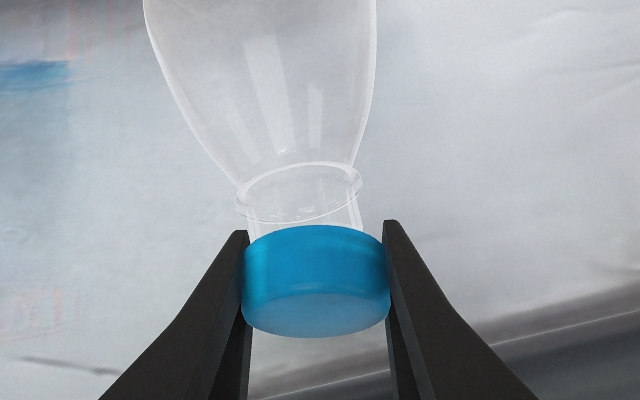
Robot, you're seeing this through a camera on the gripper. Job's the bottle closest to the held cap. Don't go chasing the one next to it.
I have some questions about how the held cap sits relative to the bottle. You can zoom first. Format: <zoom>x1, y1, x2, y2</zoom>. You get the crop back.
<zoom>210, 150, 410, 350</zoom>
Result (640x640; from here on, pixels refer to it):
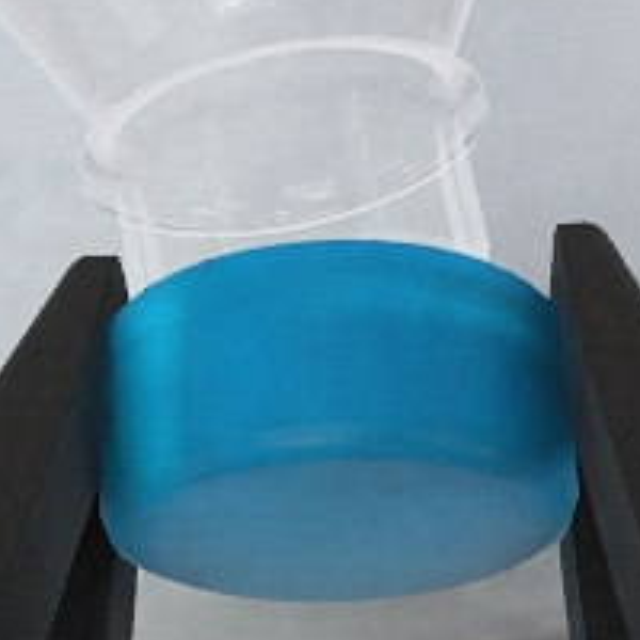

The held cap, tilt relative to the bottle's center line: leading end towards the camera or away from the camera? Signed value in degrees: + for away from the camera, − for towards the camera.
8

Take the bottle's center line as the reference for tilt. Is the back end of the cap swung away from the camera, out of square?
No

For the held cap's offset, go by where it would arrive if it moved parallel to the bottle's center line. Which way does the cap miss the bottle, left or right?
right

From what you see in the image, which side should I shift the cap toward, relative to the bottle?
The left

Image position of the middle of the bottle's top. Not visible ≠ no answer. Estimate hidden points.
[317, 305]

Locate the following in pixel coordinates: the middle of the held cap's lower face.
[334, 345]

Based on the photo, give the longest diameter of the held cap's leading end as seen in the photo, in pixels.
458

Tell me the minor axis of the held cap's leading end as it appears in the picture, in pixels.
195

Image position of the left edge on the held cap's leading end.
[108, 359]

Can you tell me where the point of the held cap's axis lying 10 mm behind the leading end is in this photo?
[338, 478]

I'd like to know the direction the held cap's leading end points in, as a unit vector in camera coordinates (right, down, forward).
[-0.03, -0.85, 0.52]

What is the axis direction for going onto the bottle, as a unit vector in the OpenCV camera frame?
[-0.20, -0.90, 0.40]

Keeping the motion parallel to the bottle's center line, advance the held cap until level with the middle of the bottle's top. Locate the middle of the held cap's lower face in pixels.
[326, 303]
